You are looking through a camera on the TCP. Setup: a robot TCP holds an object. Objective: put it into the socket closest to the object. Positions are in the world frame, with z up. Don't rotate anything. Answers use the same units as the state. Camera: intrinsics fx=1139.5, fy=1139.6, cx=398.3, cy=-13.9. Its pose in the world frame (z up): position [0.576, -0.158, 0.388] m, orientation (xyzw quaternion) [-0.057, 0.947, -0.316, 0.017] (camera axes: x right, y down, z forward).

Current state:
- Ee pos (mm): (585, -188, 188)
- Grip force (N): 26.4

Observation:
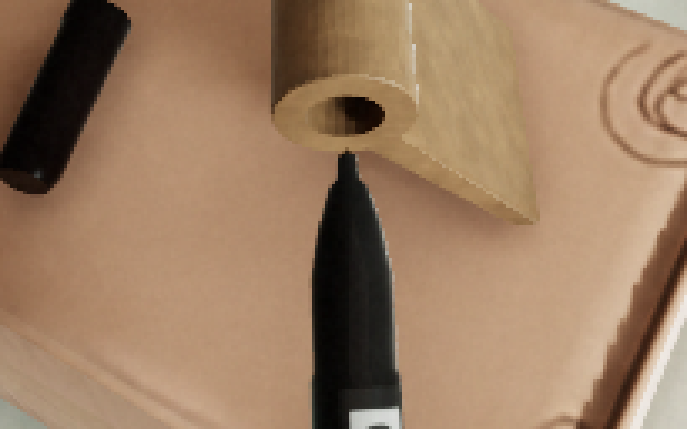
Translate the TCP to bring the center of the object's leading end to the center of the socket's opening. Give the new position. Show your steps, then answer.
Now at (585, -188, 188)
Move by (2, -11, -8)
x: 585 + 2 = 587
y: -188 - 11 = -199
z: 188 - 8 = 180
Answer: (587, -199, 180)
